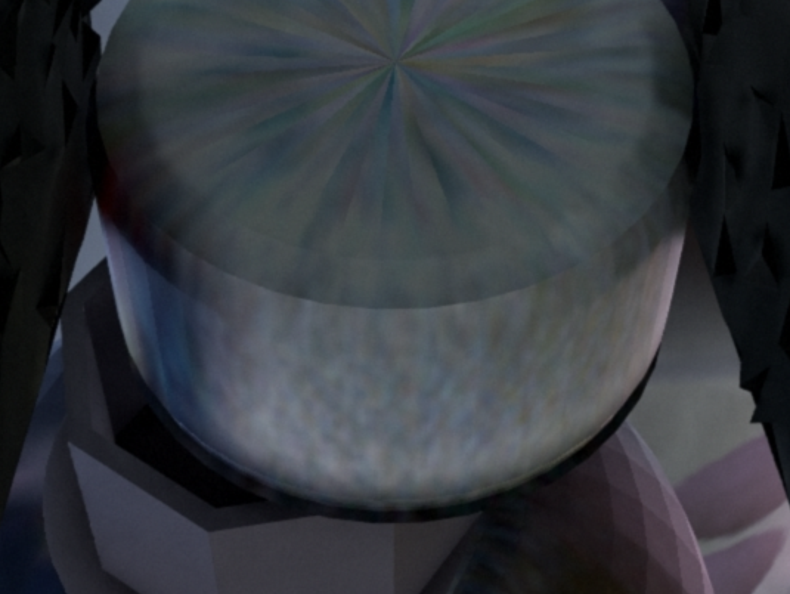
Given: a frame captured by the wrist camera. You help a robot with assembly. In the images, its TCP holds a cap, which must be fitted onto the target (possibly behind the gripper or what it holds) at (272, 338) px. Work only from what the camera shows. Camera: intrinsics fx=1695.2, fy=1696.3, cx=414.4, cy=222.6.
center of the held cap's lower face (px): (393,286)
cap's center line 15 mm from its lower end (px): (392,108)
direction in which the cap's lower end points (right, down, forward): [0.00, 0.65, 0.76]

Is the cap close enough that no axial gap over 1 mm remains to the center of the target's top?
no
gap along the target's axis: 2.8 mm
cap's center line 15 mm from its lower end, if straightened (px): (392,108)
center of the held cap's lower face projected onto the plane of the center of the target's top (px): (393,315)

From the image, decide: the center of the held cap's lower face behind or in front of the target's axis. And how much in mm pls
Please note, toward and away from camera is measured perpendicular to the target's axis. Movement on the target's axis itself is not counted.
behind, 1.3 mm

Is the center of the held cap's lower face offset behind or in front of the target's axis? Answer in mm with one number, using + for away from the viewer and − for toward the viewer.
1.3

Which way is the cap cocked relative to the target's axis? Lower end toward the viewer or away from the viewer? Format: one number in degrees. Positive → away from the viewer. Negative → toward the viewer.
-0.2
